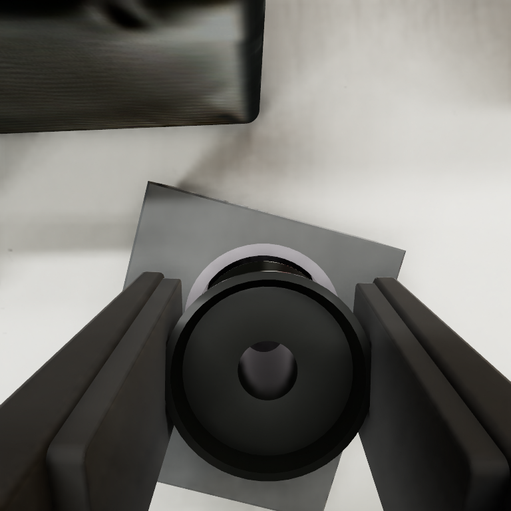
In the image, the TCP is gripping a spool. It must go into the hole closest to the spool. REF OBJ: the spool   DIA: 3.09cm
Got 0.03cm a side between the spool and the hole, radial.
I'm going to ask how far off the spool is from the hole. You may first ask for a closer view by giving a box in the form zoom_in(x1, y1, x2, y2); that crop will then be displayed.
zoom_in(190, 180, 470, 460)
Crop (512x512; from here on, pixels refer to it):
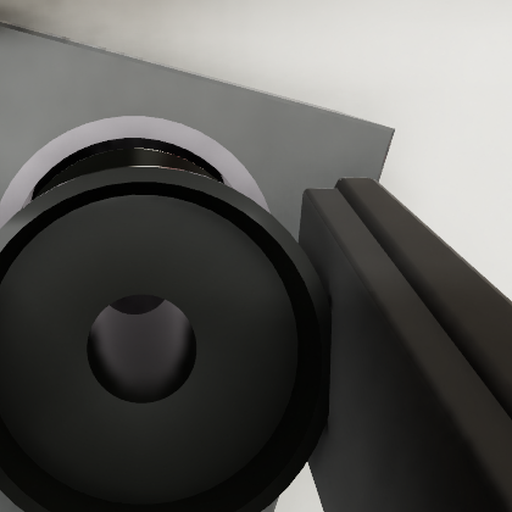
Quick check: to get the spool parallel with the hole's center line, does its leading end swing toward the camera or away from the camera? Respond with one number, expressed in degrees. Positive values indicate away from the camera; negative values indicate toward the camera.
-5
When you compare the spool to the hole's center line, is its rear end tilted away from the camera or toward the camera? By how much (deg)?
toward, 5°
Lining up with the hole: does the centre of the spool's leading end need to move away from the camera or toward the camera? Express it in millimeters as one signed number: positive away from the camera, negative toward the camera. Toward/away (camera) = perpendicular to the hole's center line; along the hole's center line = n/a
-0.8
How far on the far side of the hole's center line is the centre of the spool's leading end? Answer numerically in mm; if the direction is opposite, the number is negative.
+0.8
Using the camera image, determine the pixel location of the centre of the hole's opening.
(133, 259)
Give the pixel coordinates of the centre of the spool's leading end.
(134, 271)
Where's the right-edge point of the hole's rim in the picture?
(255, 250)
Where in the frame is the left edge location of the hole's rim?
(10, 268)
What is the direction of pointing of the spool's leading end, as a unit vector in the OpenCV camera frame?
[0.00, -0.03, 1.00]
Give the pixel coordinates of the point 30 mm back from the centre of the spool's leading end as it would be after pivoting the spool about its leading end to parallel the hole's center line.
(141, 378)
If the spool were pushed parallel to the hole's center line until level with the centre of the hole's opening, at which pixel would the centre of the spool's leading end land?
(133, 265)
